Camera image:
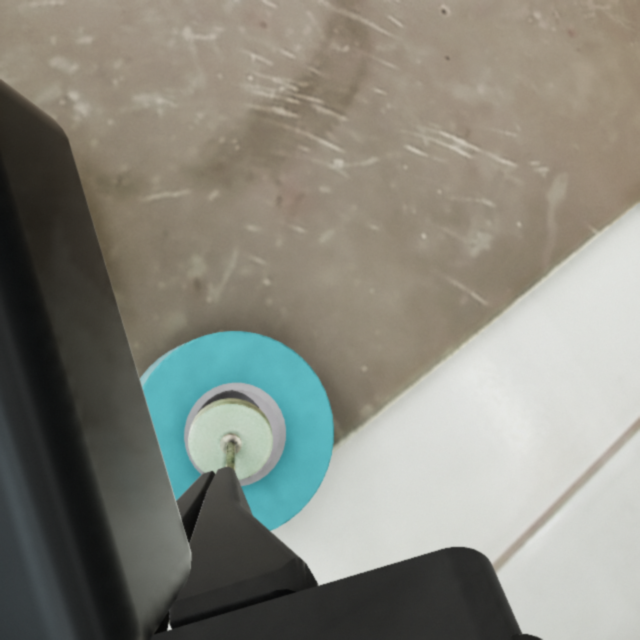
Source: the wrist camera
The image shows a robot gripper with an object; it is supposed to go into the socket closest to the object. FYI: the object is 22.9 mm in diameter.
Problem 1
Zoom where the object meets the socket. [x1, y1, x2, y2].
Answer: [120, 360, 310, 550]
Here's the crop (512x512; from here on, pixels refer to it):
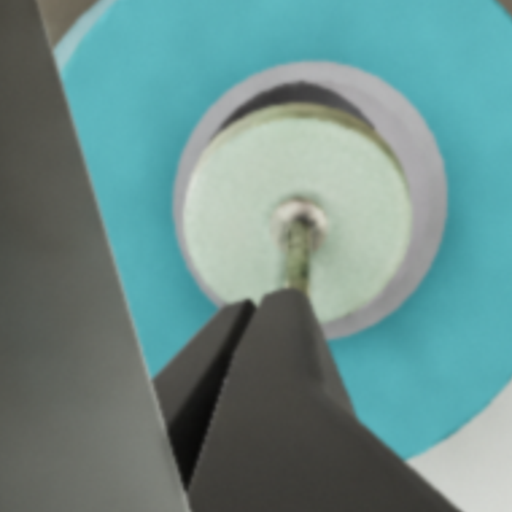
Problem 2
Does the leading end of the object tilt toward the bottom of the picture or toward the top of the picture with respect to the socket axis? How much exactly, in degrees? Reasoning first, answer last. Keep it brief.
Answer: Leading end at (298, 205)
10 mm back along its center line: (298, 245)
If it were straight, that would be at (317, 211)
The difference has a component of 34.6 px toward the bottom of the picture
At about 10.29 px/mm, that's 34.6 / 10.29 = 3.4 mm
Its rear end leans asin(3.4 / 10) = 20° that way, so its leading end points toward the top of the picture
=> 20° up
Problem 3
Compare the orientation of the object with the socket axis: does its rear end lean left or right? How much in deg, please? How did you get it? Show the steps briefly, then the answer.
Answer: Leading end at (298, 205)
10 mm back along its center line: (298, 245)
If it were straight, that would be at (317, 211)
The difference has a component of 17.5 px left
At about 10.06 px/mm, that's 17.5 / 10.06 = 1.7 mm
Its rear end leans asin(1.7 / 10) = 10° that way, so its leading end points right
=> 10° left
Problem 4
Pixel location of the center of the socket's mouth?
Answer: (312, 200)
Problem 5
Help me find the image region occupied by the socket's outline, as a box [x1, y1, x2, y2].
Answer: [192, 80, 429, 321]
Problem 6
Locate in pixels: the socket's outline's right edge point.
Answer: (429, 198)
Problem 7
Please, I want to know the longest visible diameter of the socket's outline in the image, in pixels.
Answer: 244
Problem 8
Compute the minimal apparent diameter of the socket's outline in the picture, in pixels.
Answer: 234
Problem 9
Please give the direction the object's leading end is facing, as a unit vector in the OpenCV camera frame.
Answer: [-0.11, -0.25, 0.96]
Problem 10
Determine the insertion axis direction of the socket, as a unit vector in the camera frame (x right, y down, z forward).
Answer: [-0.30, 0.09, 0.95]
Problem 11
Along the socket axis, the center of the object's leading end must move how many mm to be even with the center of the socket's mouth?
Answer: Hard to tell from nearly end-on: about 0 to 12 mm. A side view would settle it.
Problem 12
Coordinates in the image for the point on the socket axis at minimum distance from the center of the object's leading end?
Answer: (321, 203)
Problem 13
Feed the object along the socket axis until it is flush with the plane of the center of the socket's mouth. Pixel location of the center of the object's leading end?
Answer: (290, 203)
